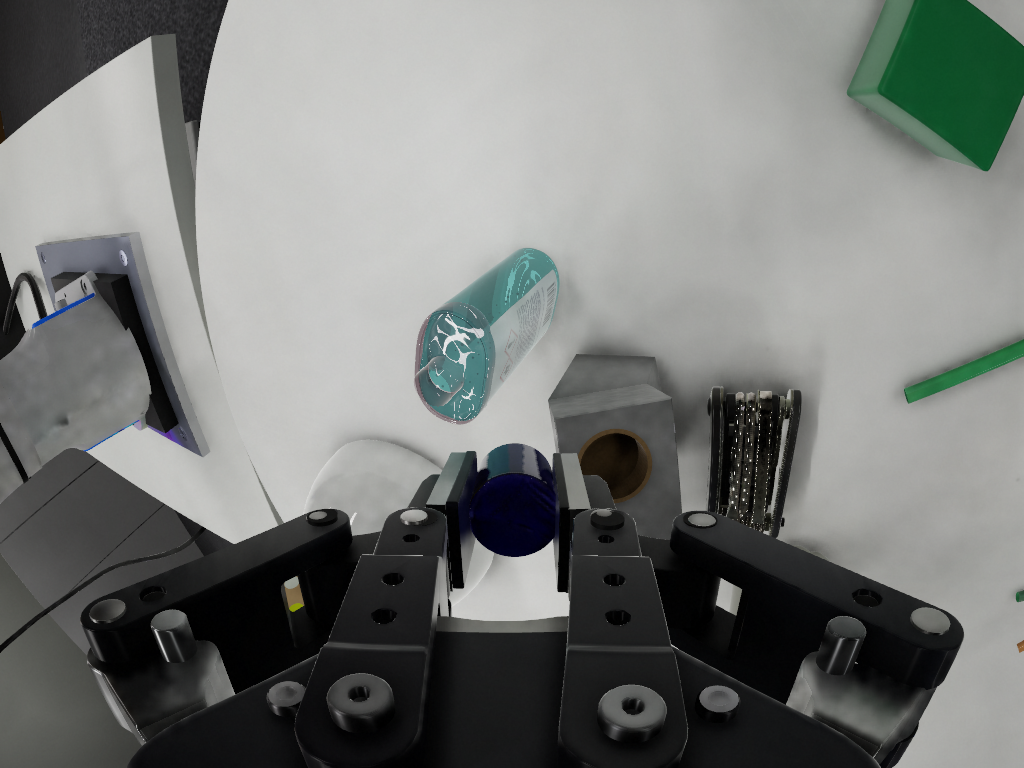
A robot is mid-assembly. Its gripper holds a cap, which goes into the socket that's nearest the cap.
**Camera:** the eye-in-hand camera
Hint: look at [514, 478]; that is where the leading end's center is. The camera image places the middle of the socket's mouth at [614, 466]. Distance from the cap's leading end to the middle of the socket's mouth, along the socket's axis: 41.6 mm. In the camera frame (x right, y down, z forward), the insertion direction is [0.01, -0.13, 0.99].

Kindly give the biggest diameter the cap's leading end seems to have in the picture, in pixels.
76 px
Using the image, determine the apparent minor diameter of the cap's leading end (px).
70 px
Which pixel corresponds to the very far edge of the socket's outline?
[623, 497]
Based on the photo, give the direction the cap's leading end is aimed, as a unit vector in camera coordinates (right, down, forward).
[0.01, -0.18, 0.98]
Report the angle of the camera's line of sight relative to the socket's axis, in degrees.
20°
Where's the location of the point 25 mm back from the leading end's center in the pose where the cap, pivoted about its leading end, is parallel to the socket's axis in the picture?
[513, 510]
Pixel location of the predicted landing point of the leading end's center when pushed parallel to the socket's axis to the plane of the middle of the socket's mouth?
[515, 443]
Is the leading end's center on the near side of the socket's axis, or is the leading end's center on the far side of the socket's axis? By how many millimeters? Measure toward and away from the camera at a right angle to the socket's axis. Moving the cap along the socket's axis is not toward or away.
Near side, 20.8 mm
